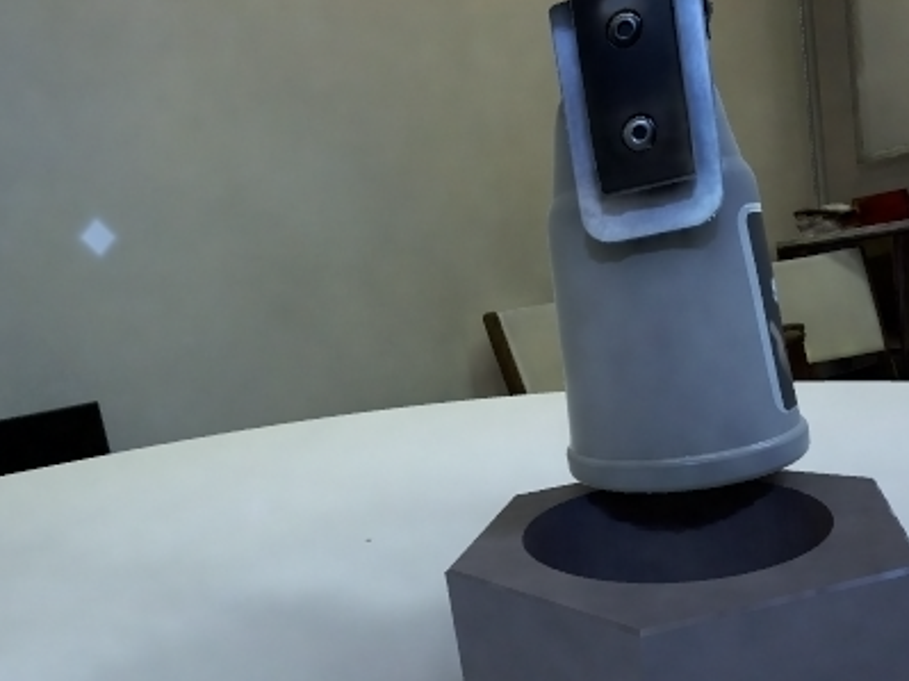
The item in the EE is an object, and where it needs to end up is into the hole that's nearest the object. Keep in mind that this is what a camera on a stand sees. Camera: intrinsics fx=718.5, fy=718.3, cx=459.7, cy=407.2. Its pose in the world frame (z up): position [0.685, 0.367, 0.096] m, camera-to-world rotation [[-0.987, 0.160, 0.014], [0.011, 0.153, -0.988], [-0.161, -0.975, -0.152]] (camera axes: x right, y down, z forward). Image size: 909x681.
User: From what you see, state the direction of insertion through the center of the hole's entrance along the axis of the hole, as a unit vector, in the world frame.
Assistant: [0.00, 0.00, -1.00]
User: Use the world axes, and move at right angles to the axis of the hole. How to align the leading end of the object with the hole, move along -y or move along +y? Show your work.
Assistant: Move right ≈ -4.1 mm, along [-0.96, 0.27, 0.00]
Move to the far side ≈ -22.9 mm, along [-0.27, -0.96, 0.00]
y: -4.1 × 0.27 + -22.9 × -0.96 = 20.9 mm
Final answer: +y
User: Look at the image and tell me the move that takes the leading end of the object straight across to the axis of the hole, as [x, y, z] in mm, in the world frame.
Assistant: [10.0, 21.0, 0.0]
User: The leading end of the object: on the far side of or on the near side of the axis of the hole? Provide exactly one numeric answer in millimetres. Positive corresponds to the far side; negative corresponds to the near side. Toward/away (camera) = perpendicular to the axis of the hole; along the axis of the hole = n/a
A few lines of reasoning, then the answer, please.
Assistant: Bottom at (684, 459), hole at (668, 521)
Gap along the axis ≈ 4.3 mm
Pushed straight in, it lands at (687, 480)
Its miss has a component of 39.1 px to the far side
Scale that way ≈ 1.71 px/mm
Offset = 39.1 / 1.71 = 22.9 mm
Final answer: 22.9
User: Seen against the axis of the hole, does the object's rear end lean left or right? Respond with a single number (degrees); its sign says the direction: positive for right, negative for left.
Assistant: -2
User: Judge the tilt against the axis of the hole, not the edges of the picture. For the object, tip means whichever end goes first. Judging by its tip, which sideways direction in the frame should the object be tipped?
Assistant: Left
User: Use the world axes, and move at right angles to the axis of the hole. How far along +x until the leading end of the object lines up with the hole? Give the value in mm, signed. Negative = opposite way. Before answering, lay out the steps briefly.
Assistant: Move right ≈ -4.1 mm, along [-0.96, 0.27, 0.00]
Move to the far side ≈ -22.9 mm, along [-0.27, -0.96, 0.00]
x: -4.1 × -0.96 + -22.9 × -0.27 = 10.1 mm
Final answer: 10.1
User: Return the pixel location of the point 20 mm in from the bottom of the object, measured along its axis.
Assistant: (669, 359)
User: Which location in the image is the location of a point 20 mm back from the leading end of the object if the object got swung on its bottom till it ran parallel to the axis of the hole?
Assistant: (672, 358)
